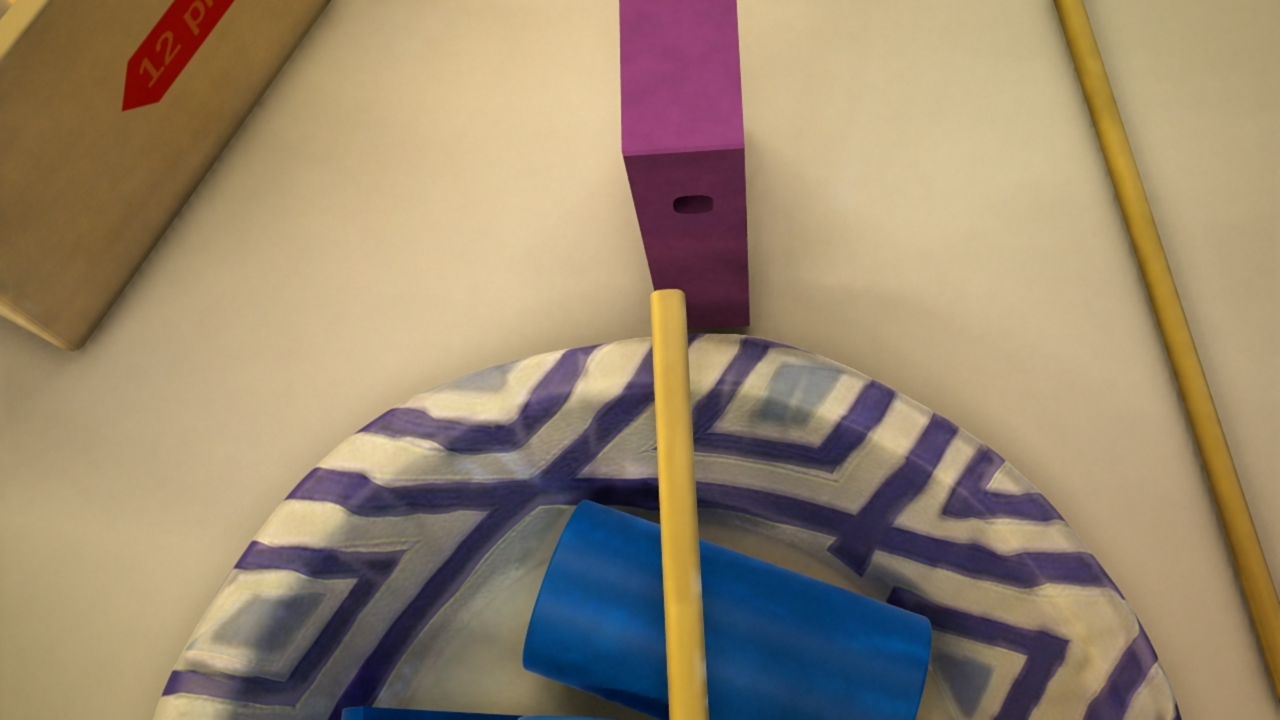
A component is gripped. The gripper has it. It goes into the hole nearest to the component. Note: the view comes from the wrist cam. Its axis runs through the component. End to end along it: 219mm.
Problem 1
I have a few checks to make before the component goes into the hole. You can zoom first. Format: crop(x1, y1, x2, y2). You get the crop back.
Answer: crop(550, 100, 880, 430)
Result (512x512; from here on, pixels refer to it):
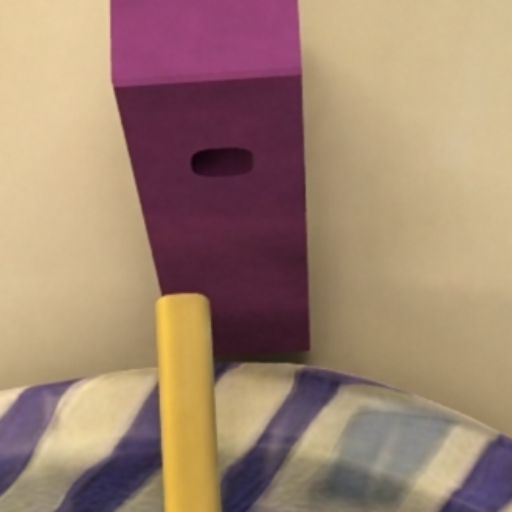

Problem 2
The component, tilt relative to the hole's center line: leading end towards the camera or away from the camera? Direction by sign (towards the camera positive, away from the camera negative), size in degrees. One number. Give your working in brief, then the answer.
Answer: If it were straight, the component would be seen about 68° from end-on
It's seen about 68° from end-on
Its back end leans 68 - 68 = 0°
Answer: 0

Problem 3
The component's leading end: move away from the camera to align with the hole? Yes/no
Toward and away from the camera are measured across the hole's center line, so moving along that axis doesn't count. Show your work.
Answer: Leading end at (182, 302), hole at (222, 162)
Gap along the axis ≈ 15.5 mm
Pushed straight in, it lands at (178, 152)
Its miss has a component of 11.4 px towards the camera
Scale that way ≈ 4.66 px/mm
Offset = 11.4 / 4.66 = 2.4 mm
Answer: Yes
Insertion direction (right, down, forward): [-0.02, -0.95, 0.32]
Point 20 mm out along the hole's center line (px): (229, 355)
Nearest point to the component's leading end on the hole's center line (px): (228, 310)
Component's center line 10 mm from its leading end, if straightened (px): (185, 404)
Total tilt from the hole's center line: 1°
